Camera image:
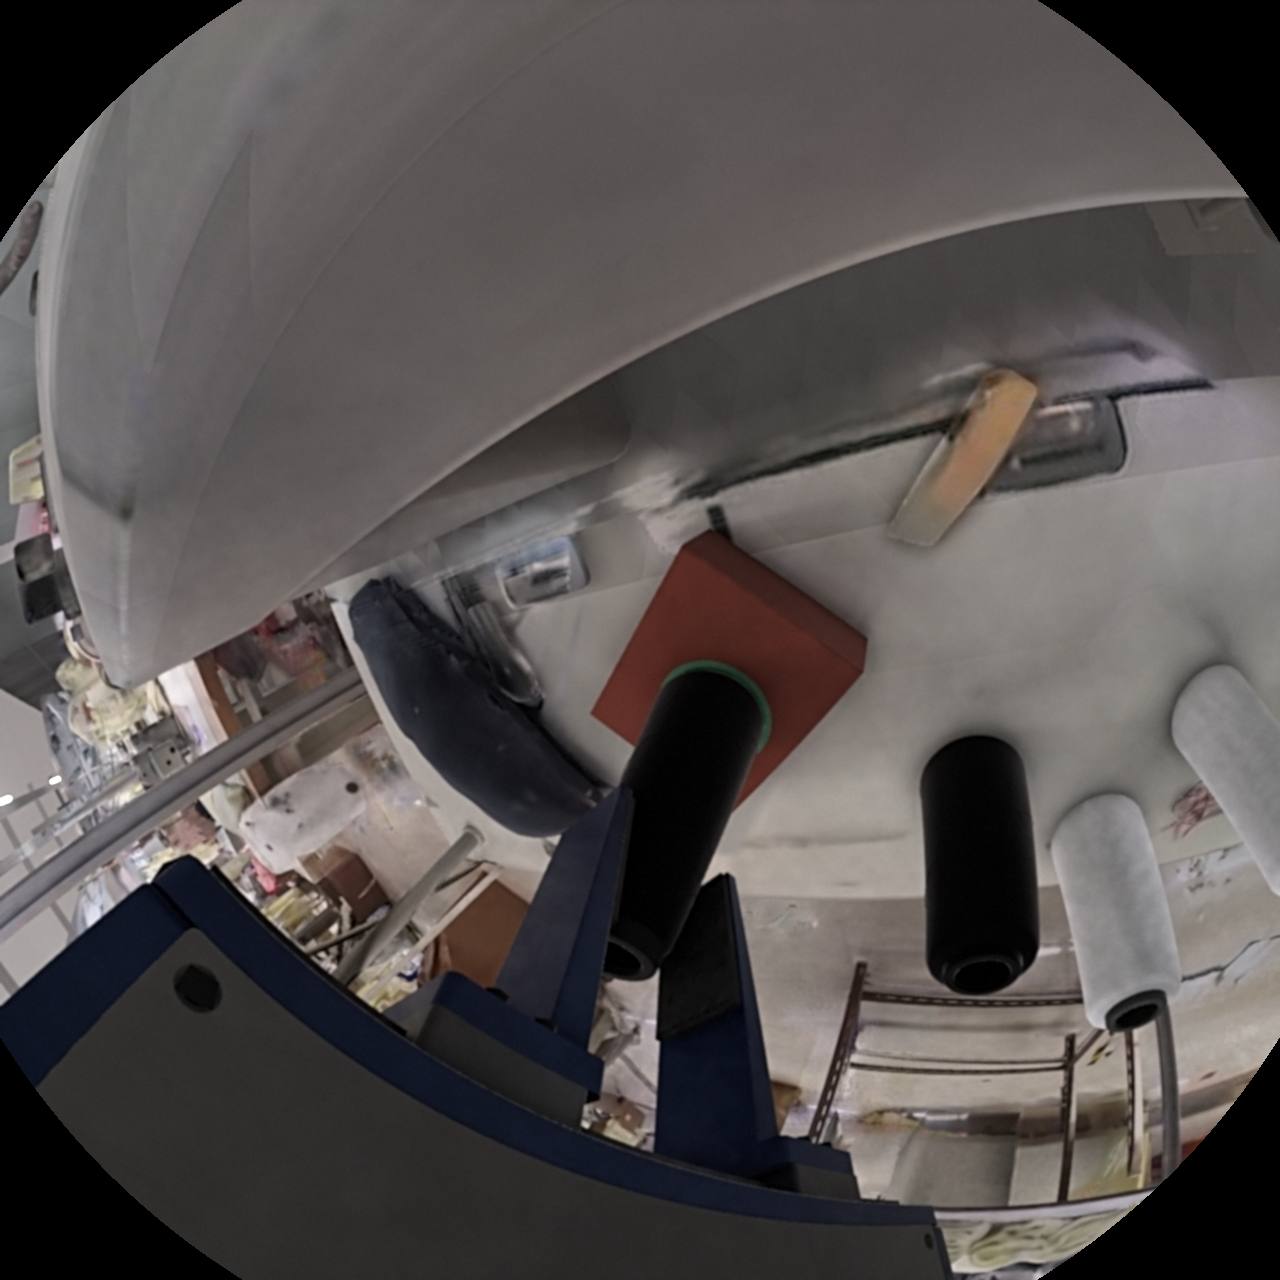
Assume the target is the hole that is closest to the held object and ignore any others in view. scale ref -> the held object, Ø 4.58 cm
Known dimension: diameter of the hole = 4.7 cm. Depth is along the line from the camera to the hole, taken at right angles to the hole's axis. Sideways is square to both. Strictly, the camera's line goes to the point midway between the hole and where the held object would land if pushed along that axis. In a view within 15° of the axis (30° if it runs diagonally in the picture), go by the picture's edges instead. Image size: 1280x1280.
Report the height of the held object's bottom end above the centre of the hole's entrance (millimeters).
10.1 mm
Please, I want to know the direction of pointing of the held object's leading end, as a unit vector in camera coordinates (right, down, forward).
[0.34, -0.44, 0.83]
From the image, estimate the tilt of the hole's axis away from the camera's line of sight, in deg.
37 degrees
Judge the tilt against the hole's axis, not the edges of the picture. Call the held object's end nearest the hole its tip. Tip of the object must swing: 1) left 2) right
2
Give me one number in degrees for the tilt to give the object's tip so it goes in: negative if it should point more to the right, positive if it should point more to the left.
-7°
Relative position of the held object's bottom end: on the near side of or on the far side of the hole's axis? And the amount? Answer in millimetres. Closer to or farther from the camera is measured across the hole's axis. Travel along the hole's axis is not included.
Near side, 7.7 mm
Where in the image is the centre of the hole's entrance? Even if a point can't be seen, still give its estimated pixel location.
(713, 715)
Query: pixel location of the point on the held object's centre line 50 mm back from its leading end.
(676, 795)
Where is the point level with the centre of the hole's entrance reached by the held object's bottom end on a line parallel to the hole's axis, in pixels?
(718, 702)
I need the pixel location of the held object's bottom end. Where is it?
(710, 713)
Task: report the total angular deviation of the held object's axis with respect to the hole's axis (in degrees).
7 degrees
